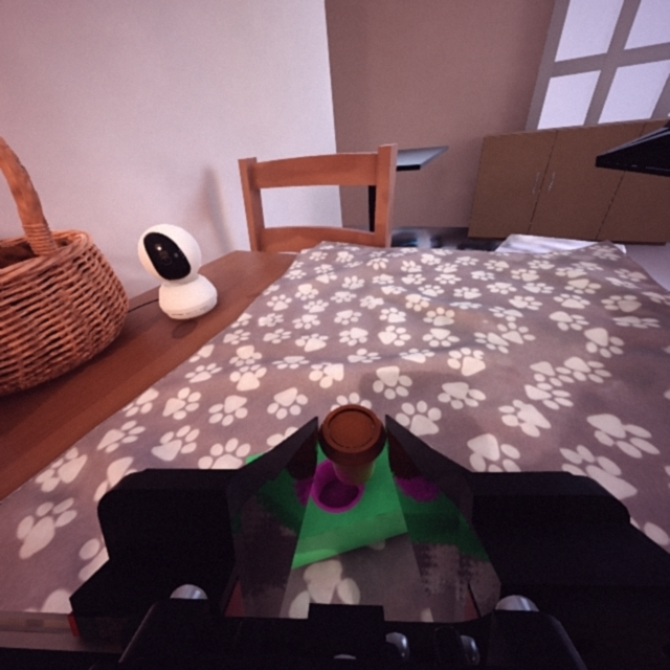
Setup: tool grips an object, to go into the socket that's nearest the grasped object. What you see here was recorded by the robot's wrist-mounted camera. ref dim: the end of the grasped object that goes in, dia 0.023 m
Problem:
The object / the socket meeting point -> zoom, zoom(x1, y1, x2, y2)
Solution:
zoom(270, 380, 420, 530)
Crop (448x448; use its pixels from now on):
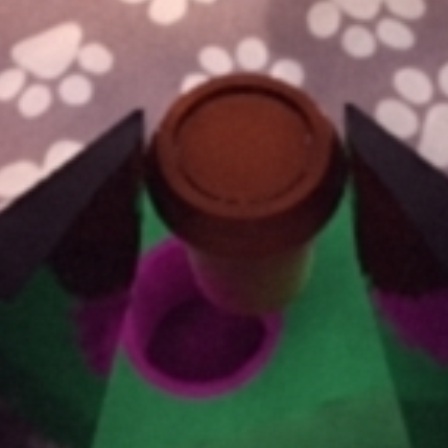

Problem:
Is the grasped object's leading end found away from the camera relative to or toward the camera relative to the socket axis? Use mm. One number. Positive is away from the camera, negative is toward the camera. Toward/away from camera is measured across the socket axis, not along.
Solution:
1.9

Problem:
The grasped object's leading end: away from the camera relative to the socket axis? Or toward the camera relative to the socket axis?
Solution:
Away

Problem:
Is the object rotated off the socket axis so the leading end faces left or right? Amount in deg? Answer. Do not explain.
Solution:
Left, 1°

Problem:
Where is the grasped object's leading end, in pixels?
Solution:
[251, 262]

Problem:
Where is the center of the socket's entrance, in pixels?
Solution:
[199, 306]

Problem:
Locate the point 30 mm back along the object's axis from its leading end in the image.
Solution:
[243, 148]

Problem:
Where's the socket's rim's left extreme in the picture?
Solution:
[129, 318]

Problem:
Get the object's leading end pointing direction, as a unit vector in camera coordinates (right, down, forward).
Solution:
[0.08, 0.83, 0.55]

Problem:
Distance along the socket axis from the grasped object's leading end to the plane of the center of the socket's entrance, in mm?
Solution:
7.9 mm

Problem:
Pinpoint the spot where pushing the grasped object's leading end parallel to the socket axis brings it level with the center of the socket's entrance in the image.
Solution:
[254, 287]
